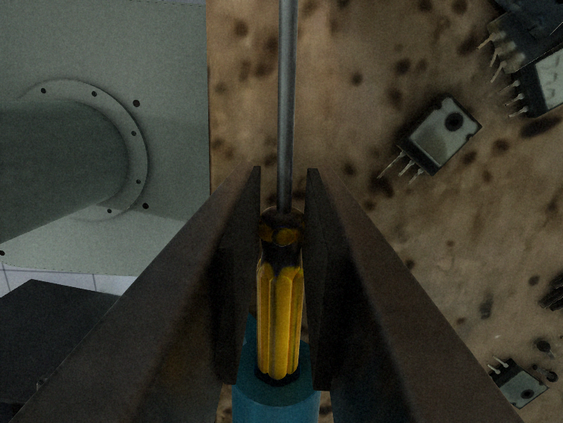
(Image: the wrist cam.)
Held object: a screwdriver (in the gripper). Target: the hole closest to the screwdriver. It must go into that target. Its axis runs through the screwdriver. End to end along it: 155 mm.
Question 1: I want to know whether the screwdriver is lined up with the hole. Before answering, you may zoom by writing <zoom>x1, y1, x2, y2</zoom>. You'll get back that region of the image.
<zoom>110, 173, 360, 423</zoom>
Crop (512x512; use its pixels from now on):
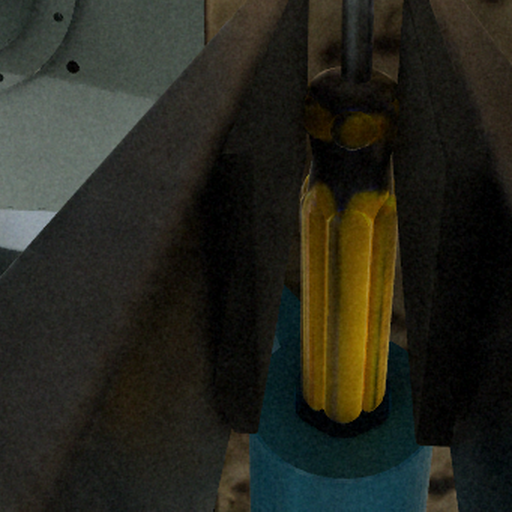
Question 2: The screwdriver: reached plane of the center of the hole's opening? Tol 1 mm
yes
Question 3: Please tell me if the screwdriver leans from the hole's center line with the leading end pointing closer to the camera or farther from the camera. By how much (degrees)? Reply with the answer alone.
7° farther
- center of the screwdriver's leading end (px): (343, 389)
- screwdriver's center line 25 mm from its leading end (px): (346, 294)
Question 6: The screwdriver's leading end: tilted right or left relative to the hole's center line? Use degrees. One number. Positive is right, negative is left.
+1
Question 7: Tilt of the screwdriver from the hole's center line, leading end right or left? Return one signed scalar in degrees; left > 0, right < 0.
-1
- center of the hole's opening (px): (343, 393)
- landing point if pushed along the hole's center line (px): (342, 392)
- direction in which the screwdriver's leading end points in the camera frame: [-0.03, 0.90, 0.43]
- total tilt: 7°
